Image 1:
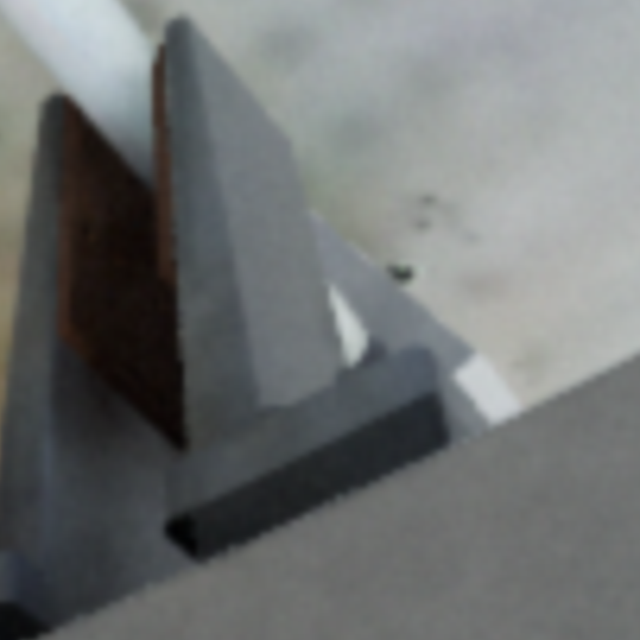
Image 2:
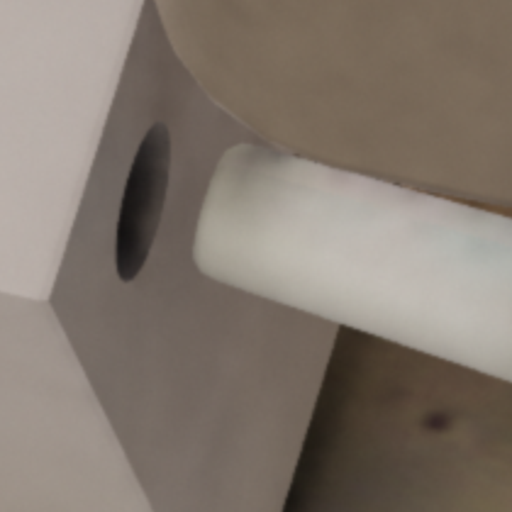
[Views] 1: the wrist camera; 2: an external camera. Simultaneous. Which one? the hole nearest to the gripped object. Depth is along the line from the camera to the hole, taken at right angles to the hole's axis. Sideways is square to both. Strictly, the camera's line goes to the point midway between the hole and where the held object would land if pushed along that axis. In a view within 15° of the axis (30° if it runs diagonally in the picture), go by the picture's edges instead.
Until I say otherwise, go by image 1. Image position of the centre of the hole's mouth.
(356, 369)

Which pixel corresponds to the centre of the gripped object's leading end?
(341, 356)

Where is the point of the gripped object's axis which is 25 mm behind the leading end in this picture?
(247, 240)

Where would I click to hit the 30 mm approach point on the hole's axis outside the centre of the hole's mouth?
(246, 247)

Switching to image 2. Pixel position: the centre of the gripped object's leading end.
(209, 204)

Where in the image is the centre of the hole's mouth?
(143, 201)

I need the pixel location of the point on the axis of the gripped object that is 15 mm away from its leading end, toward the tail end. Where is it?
(406, 265)

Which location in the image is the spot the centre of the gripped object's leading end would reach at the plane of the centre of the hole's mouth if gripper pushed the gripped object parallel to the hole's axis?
(141, 189)

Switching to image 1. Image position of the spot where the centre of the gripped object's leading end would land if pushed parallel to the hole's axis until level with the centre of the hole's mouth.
(359, 376)

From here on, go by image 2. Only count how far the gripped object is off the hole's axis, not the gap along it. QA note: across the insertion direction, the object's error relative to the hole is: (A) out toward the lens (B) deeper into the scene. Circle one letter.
A

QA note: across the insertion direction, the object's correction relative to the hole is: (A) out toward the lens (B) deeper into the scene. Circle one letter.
B

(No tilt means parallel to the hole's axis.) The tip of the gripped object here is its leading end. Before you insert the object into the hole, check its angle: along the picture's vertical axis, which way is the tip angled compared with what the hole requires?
Up

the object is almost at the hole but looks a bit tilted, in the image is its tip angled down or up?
its tip is angled up.

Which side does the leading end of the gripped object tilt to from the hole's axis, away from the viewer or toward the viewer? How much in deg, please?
5 deg toward

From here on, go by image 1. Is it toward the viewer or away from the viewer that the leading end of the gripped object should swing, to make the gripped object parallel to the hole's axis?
away

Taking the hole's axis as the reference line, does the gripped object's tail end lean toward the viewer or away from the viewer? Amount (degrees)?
6 deg away
